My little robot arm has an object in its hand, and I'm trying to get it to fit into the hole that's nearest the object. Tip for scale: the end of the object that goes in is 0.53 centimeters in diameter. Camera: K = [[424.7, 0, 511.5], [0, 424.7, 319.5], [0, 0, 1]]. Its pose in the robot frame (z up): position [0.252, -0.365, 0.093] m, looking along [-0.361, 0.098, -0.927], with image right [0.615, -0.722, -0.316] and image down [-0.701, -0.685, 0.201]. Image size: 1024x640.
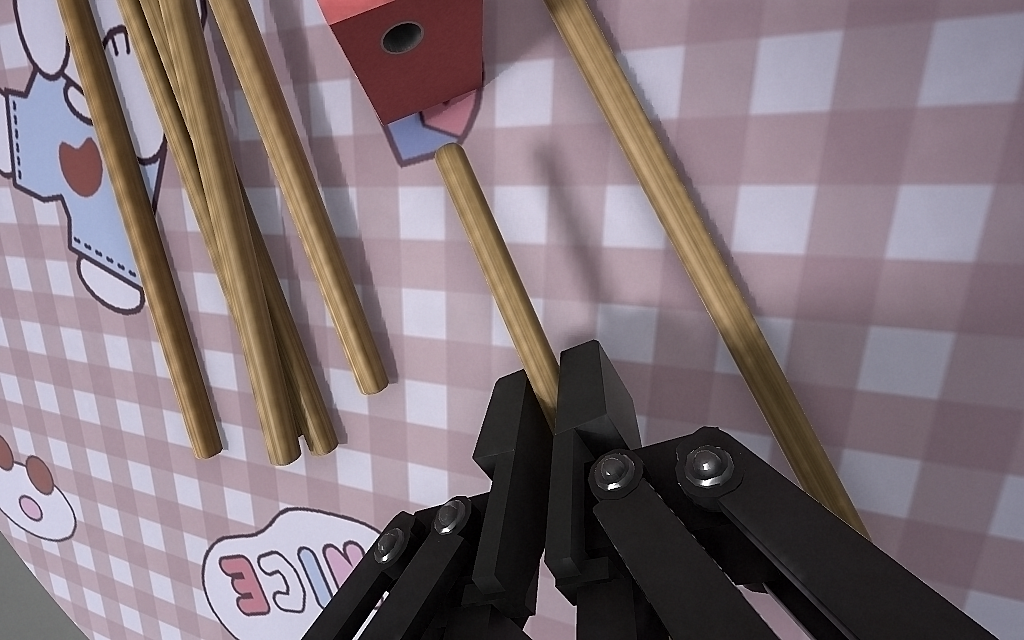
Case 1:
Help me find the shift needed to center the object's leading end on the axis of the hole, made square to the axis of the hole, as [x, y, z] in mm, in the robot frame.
[1.4, -0.7, 3.0]
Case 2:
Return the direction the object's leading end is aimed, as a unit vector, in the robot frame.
[0.42, 0.91, 0.01]
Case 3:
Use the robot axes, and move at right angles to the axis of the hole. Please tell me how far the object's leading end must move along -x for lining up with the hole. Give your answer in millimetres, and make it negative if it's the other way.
-1.4
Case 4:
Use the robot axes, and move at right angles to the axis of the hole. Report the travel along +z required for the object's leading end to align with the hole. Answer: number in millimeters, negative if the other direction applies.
3.0
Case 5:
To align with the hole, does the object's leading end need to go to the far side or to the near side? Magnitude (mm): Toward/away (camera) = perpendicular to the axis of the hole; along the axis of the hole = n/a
3.3 mm to the near side
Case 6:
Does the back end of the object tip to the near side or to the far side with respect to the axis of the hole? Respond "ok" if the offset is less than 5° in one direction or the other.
ok
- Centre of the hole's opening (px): [402, 38]
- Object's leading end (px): [446, 148]
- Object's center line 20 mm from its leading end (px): [494, 258]
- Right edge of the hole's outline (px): [421, 30]
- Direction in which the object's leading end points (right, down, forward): [-0.40, -0.91, -0.08]
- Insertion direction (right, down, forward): [-0.39, -0.92, -0.06]
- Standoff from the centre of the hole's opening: 16.8 mm
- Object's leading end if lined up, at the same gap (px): [445, 139]
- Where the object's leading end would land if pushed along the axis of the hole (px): [405, 51]
